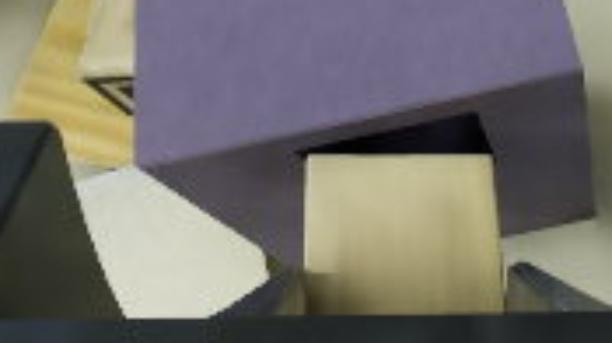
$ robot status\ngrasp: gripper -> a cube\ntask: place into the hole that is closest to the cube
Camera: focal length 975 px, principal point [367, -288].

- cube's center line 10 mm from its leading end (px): [399, 253]
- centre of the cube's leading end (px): [398, 187]
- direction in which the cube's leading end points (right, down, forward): [0.00, -0.72, 0.69]
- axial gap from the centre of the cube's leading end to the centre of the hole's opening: 5 mm
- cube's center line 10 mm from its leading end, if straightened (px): [408, 253]
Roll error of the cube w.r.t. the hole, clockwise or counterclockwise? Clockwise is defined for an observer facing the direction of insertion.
clockwise
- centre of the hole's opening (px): [402, 156]
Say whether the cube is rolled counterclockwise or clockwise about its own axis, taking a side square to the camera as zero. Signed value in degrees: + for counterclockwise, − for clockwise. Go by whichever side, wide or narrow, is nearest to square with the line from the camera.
-2
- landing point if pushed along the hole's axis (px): [393, 155]
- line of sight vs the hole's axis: 75 degrees
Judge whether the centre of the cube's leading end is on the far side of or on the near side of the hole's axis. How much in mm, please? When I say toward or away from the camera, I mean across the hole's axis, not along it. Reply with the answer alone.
2 mm to the near side
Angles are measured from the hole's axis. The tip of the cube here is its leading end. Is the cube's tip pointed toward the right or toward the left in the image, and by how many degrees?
Toward the right, 8°
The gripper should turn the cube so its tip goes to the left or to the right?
So the tip goes to the left.
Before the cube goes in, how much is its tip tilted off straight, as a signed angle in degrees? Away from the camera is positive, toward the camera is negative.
+4°
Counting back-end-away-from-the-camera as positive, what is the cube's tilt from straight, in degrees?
-4 degrees
